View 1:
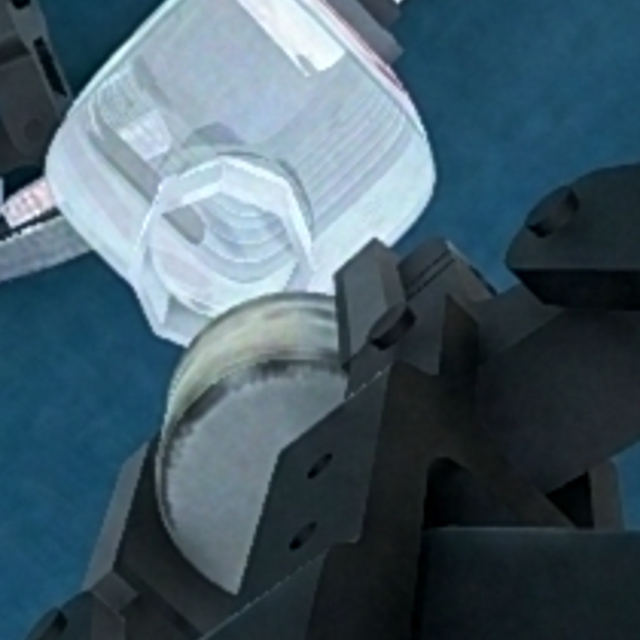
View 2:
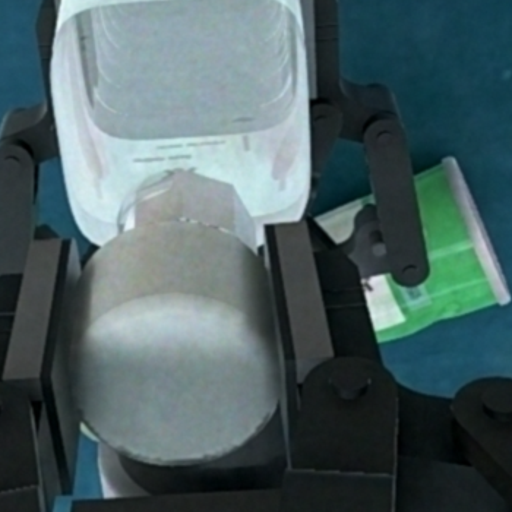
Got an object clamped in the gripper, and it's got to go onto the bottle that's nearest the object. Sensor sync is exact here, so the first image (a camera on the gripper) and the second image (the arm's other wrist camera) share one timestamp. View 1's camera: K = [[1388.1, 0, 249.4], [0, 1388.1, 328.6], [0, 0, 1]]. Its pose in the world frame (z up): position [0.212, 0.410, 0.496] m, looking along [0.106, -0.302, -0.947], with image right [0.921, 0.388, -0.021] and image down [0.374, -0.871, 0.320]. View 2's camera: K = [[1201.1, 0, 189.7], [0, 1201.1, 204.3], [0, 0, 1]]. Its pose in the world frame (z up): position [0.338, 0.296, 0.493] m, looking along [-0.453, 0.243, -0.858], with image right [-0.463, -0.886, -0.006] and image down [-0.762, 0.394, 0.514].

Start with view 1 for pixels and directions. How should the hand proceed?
Shift the object 11.1 mm to the left and 9.4 mm toward the viewer. Then guide it straight on.
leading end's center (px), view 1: [296, 414]
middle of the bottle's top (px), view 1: [220, 272]
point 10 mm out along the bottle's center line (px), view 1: [217, 293]
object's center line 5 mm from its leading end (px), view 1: [296, 430]
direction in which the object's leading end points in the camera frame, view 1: [0.03, -0.33, 0.94]
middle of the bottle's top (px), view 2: [188, 278]
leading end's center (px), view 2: [175, 305]
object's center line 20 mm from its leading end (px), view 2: [174, 385]
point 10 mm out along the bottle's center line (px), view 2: [187, 309]
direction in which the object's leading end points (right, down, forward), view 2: [-0.01, -0.52, 0.86]
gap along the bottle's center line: 28.7 mm
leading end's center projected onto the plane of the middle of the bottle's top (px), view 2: [177, 212]
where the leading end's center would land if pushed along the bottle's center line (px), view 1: [294, 338]
